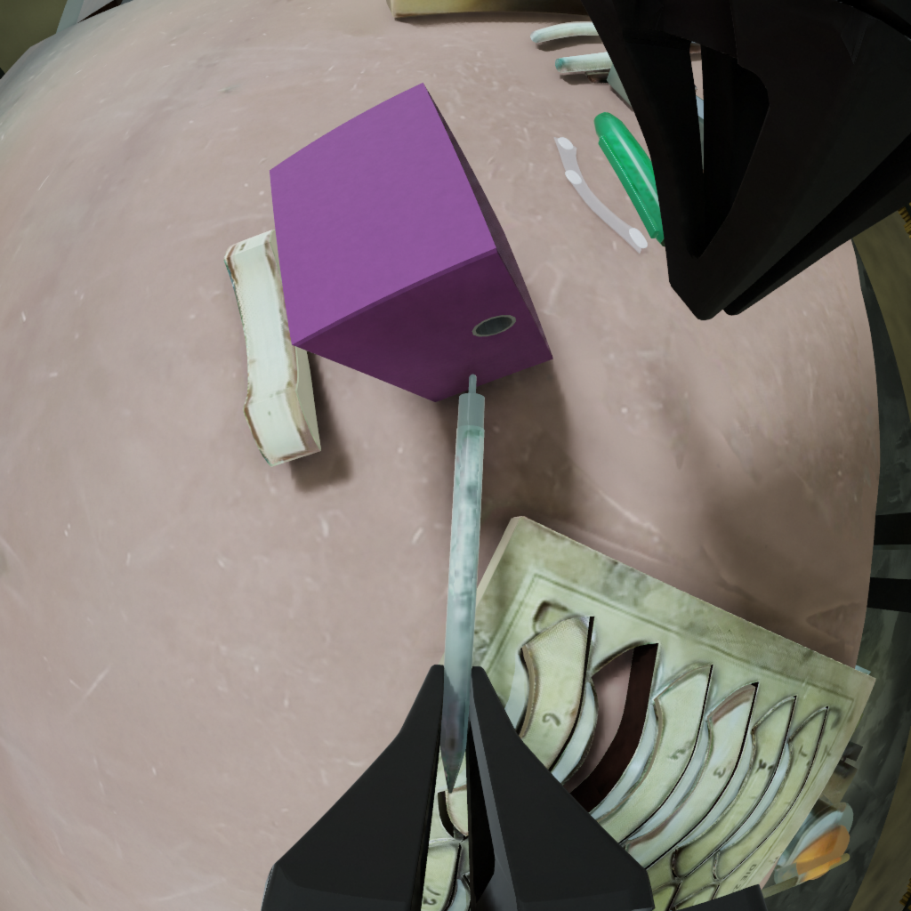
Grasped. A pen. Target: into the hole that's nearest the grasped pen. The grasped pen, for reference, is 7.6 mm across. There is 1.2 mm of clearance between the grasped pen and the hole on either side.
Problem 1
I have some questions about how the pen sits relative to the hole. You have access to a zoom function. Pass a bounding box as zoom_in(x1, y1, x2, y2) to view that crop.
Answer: zoom_in(320, 240, 560, 480)
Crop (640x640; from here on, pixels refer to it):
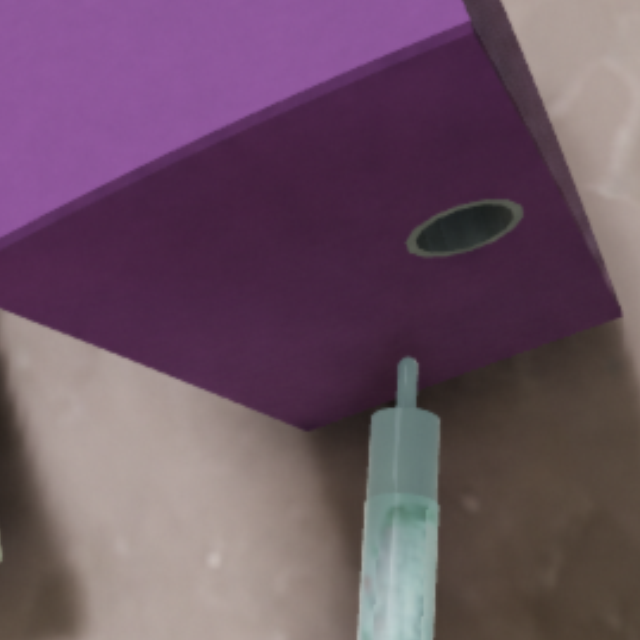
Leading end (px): (408, 357)
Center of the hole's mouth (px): (465, 229)
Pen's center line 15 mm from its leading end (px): (402, 490)
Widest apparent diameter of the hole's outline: 101 px
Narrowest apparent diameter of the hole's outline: 39 px
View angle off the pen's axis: 66 degrees
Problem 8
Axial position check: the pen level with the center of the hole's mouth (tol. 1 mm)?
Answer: No
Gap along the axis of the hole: 0.60 cm
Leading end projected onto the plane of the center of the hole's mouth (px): (392, 307)
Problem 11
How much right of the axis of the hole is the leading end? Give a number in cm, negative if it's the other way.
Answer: -0.95
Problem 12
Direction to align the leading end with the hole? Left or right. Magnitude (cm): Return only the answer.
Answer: 0.95 cm right
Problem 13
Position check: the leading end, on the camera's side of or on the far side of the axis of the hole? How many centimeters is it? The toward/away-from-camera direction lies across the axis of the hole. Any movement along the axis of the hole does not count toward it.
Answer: 1.53 cm to the far side
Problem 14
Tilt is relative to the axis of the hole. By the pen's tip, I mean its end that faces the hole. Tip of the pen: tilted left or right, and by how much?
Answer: Right by 18°
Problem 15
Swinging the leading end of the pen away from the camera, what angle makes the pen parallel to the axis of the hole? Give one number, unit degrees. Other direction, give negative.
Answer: -9
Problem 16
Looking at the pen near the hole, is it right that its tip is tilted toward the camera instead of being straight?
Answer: No
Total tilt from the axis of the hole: 20 degrees
